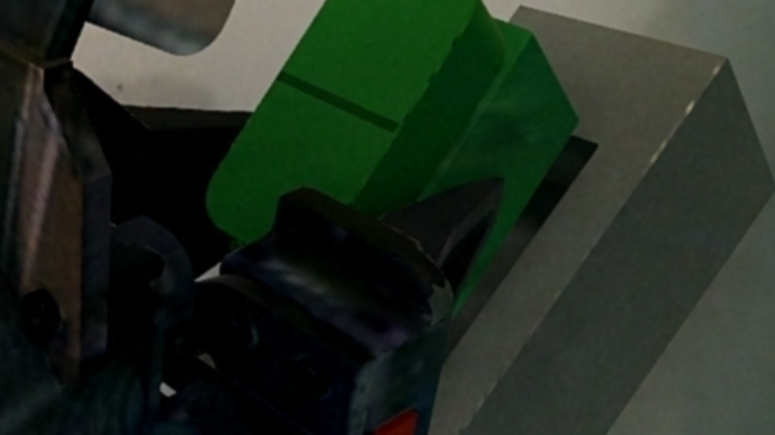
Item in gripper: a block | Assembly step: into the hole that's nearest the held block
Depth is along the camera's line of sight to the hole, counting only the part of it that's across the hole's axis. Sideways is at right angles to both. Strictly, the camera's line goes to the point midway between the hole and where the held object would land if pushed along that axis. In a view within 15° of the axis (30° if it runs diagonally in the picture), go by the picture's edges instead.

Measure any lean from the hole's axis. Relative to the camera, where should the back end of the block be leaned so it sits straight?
Away from the camera
